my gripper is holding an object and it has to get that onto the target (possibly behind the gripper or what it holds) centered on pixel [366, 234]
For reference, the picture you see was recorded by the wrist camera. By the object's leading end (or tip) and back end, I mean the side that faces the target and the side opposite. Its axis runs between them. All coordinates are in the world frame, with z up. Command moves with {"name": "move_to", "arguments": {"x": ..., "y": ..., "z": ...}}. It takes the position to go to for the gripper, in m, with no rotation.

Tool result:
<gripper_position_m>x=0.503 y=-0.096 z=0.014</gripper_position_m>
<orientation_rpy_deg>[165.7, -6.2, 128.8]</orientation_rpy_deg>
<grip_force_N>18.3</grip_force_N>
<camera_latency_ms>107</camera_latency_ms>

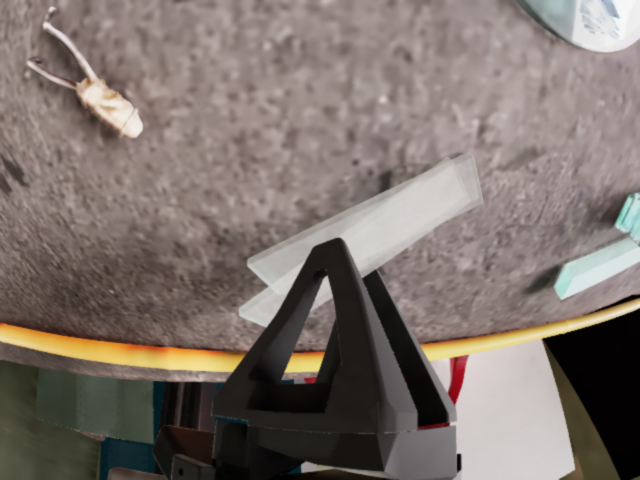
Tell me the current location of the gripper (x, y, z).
x=0.503 y=-0.096 z=0.014
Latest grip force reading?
18.3 N
